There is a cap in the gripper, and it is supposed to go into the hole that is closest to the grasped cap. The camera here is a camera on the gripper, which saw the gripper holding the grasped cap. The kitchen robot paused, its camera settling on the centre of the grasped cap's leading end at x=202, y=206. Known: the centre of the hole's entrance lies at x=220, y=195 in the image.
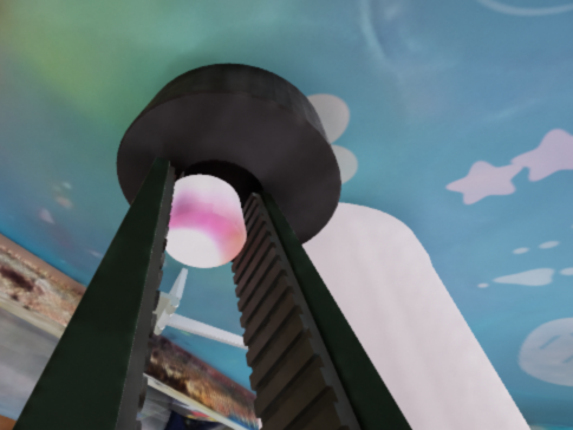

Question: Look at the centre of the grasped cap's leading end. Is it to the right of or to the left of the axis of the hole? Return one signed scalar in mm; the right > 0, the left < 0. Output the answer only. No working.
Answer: -5.5
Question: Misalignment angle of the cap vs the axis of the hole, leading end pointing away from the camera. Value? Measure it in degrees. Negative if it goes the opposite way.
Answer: 7.6
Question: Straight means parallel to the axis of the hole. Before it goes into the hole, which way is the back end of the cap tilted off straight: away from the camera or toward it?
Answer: The back end is tilted 7.6° toward the camera.
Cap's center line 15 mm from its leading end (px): x=202, y=239
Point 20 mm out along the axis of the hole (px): x=211, y=241
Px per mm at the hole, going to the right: 2.7
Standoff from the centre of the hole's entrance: 6.5 mm
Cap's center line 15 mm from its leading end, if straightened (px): x=193, y=242
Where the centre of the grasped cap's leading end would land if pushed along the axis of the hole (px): x=205, y=193
